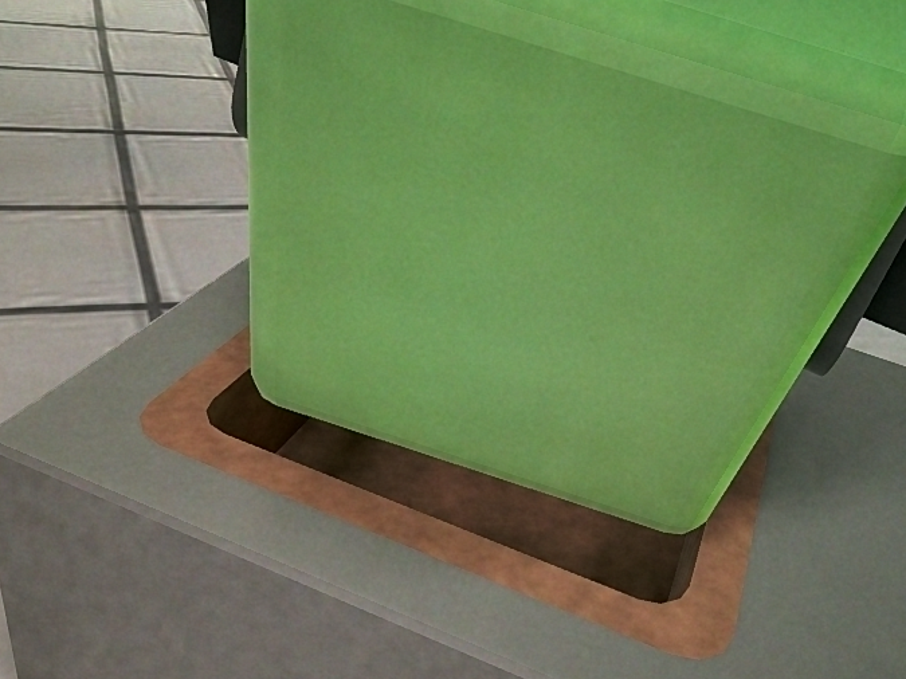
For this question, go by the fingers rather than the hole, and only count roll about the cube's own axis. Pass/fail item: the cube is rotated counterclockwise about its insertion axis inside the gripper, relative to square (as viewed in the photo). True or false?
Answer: True
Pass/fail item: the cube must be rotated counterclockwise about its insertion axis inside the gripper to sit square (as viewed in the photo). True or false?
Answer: False
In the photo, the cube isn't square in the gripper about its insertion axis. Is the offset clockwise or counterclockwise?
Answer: Counterclockwise
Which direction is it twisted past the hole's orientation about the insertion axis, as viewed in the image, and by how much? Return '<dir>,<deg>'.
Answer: counterclockwise,8
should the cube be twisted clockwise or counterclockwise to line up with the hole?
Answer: clockwise
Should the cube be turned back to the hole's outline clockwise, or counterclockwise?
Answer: clockwise
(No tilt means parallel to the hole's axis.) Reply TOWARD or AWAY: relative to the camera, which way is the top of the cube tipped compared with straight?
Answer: TOWARD
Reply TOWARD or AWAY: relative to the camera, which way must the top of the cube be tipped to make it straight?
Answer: AWAY
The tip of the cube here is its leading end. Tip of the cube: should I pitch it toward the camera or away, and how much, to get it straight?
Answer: Toward, 12°
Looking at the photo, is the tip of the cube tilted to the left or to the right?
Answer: To the left.
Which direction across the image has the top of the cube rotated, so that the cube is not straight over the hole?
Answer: Right
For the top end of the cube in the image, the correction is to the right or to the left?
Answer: left
